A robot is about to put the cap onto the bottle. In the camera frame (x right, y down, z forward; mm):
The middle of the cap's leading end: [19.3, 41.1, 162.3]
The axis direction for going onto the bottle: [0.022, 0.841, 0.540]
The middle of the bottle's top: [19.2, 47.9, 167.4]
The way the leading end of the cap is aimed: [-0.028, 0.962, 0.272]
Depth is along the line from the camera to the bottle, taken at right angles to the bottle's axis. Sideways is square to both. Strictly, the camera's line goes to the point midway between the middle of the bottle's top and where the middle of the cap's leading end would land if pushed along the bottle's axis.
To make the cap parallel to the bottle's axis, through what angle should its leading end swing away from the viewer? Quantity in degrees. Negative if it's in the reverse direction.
+17

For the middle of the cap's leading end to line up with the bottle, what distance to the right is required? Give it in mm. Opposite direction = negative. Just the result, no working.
0

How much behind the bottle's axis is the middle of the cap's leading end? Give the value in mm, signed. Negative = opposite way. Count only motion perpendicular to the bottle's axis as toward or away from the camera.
-1
